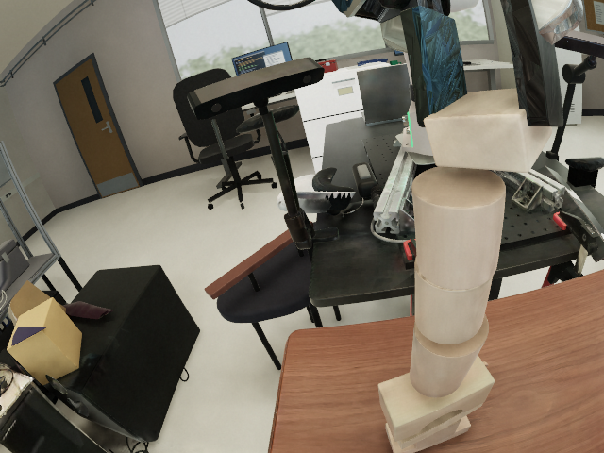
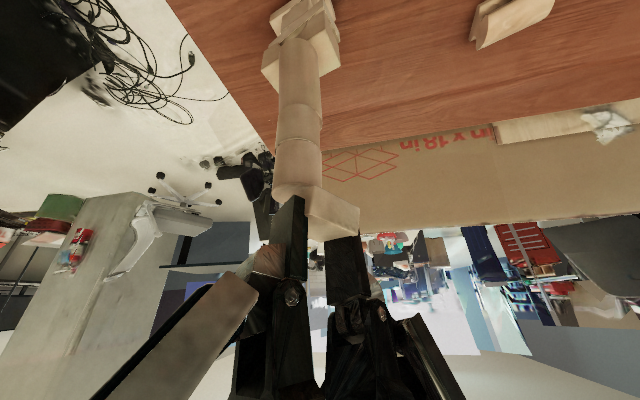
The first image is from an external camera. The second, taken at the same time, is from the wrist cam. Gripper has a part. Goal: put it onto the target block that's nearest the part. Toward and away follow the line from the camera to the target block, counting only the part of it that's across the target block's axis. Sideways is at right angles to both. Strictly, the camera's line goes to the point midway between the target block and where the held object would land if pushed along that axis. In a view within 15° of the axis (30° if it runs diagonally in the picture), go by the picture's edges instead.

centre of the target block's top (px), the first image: (458, 182)
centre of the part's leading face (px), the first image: (498, 149)
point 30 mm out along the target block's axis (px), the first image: (452, 78)
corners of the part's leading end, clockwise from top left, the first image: (435, 167), (476, 132), (553, 133), (529, 174)
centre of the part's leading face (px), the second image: (320, 204)
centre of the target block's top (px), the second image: (296, 196)
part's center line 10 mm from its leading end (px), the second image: (317, 222)
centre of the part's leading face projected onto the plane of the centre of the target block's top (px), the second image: (320, 191)
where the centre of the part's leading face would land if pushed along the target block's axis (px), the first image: (497, 173)

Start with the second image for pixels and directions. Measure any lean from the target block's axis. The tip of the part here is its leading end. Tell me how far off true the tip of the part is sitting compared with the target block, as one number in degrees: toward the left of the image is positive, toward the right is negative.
-10°

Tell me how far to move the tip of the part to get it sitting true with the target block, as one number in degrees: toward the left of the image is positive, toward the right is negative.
10°

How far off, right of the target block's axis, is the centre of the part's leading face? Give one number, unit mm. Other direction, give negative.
13.1

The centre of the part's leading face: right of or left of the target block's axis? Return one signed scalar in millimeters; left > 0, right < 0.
-13.1

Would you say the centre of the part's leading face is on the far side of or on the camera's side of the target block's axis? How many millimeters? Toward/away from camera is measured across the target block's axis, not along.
6.2 mm to the camera's side

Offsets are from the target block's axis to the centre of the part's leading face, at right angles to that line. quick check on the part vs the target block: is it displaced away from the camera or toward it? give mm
toward the camera, 6.2 mm

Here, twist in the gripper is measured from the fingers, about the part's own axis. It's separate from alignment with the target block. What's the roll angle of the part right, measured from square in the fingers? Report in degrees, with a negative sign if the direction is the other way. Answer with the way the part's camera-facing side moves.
0
